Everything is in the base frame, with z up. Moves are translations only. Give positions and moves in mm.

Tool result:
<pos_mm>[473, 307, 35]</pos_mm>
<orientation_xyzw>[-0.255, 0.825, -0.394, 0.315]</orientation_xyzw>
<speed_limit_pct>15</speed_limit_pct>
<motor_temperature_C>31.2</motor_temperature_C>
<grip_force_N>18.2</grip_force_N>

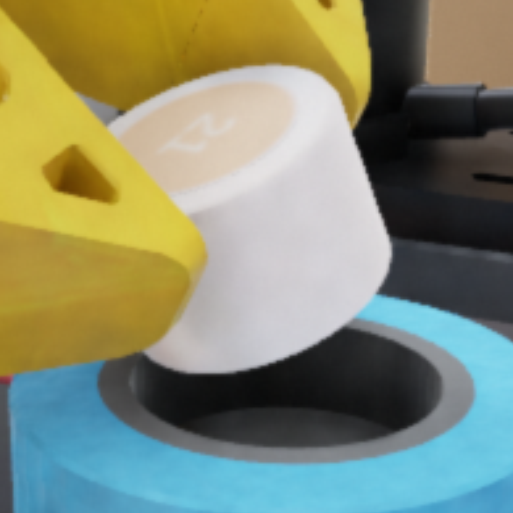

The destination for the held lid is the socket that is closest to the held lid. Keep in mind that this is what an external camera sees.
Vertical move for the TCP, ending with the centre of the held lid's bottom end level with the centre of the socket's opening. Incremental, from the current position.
[0, 0, -11]
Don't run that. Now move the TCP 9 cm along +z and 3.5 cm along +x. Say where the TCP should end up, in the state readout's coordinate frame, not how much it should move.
[508, 307, 125]
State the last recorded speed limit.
15%
